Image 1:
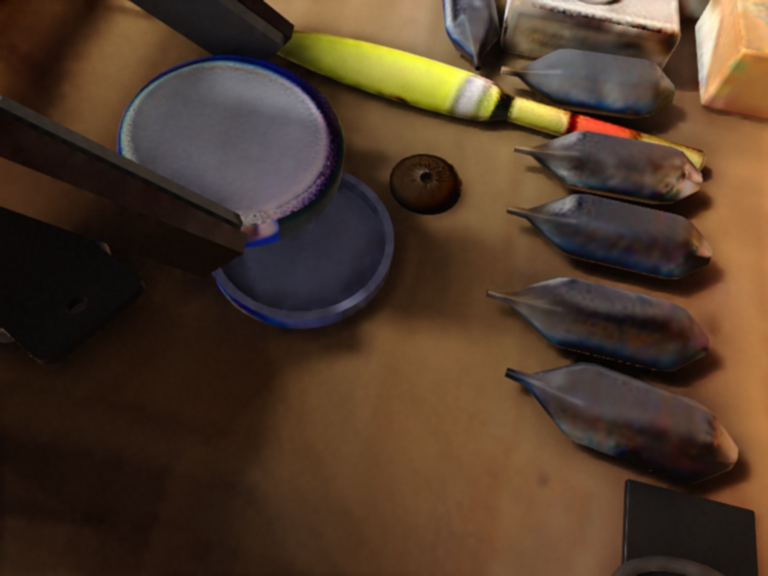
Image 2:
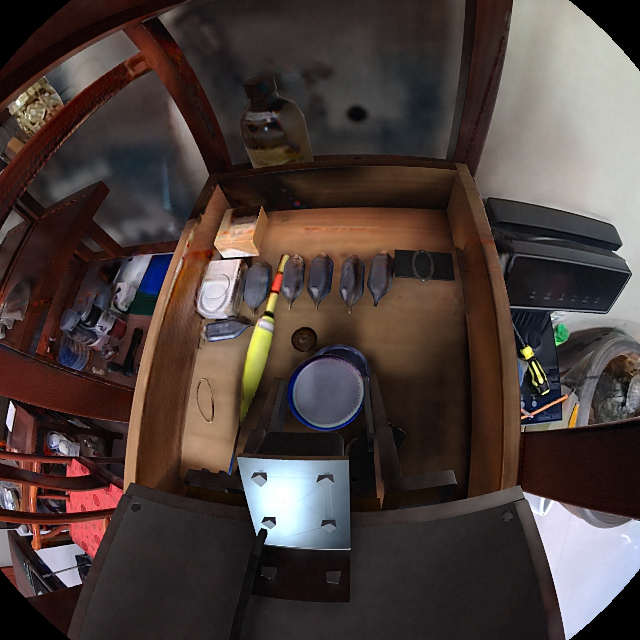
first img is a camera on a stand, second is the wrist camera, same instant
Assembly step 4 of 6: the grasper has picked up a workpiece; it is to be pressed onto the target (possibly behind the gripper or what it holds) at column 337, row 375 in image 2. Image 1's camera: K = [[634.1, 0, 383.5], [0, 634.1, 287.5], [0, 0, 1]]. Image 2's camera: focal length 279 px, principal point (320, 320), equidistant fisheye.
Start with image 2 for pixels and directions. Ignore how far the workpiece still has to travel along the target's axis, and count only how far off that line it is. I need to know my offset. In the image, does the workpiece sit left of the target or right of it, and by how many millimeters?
Left of it, 6 mm
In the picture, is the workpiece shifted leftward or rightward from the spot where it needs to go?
It's shifted leftward.
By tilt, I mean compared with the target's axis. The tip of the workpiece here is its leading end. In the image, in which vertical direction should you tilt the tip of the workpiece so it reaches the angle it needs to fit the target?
Up
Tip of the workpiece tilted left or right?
Left
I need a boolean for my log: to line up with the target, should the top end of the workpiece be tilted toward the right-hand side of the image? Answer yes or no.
no
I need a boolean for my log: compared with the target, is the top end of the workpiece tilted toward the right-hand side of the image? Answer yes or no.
yes
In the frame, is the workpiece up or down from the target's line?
It's down from the line in the frame.
